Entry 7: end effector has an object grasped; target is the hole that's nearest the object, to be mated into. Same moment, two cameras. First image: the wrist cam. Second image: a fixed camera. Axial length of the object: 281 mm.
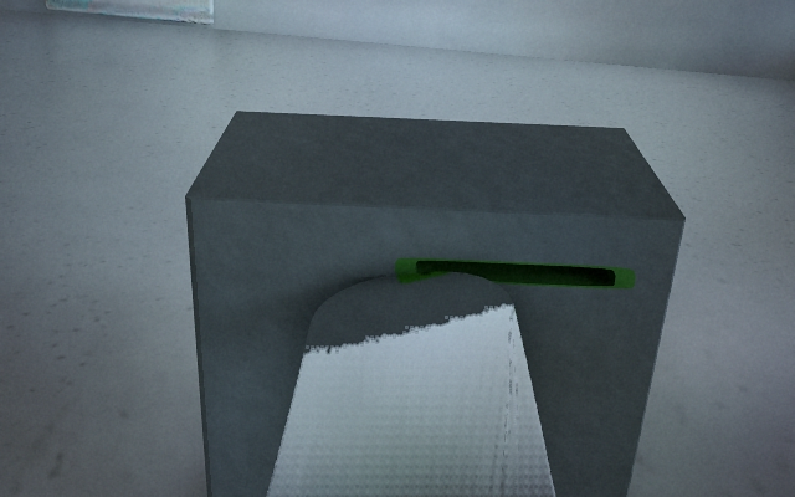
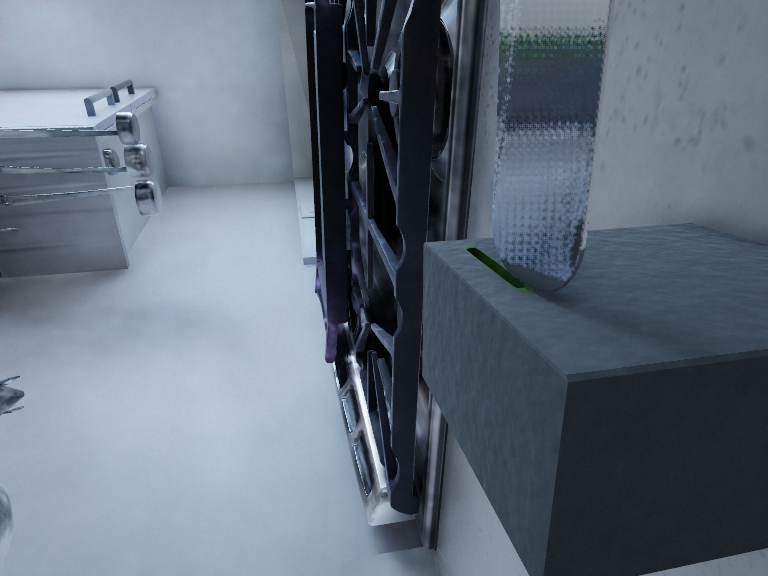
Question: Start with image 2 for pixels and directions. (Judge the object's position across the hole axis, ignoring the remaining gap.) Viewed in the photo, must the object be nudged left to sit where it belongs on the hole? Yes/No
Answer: Yes
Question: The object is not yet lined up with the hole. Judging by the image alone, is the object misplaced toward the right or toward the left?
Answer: Toward the right
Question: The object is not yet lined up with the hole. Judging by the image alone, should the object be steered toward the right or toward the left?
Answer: Toward the left
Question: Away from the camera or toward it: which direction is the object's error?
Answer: Toward the camera.
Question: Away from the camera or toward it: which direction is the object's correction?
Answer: Away from the camera.
